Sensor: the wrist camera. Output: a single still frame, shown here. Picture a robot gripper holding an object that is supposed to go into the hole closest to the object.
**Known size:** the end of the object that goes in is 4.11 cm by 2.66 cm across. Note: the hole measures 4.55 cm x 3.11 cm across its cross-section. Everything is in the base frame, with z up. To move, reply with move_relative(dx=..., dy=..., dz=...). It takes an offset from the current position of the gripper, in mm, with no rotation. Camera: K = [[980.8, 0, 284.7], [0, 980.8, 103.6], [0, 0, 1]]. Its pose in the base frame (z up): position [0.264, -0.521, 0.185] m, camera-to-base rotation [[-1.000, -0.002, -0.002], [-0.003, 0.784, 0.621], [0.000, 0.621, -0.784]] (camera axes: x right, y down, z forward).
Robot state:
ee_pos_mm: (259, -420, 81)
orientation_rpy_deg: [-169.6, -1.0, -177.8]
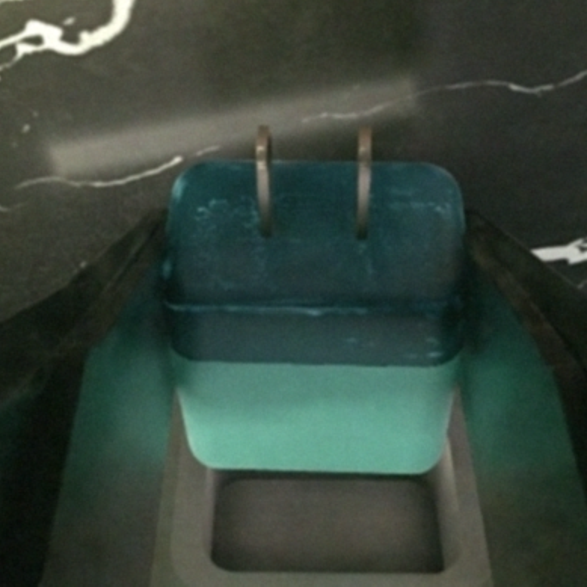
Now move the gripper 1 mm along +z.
move_relative(dx=0, dy=0, dz=1)
